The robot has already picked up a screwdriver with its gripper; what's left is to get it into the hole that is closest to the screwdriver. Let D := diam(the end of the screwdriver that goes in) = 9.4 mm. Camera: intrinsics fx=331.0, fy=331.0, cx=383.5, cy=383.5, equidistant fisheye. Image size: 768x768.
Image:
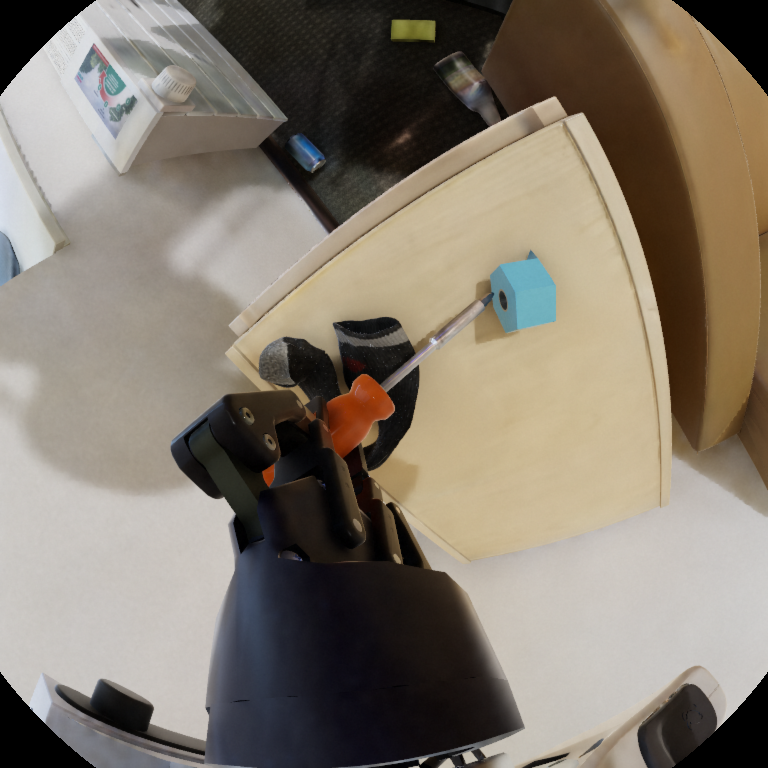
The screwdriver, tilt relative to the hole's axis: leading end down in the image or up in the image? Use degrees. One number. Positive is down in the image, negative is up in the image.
-23
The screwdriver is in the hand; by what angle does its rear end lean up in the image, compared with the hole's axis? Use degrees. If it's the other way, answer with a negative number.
-23
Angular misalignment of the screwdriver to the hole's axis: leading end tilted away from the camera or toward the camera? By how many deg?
Away, 21°
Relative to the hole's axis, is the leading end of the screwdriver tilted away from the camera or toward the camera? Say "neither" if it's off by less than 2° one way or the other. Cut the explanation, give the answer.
Away
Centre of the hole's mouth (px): (503, 300)
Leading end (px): (493, 293)
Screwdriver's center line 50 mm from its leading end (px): (445, 334)
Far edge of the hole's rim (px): (499, 300)
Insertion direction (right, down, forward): [0.97, -0.23, -0.06]
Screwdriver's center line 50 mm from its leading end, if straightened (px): (424, 308)
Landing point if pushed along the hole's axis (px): (500, 291)
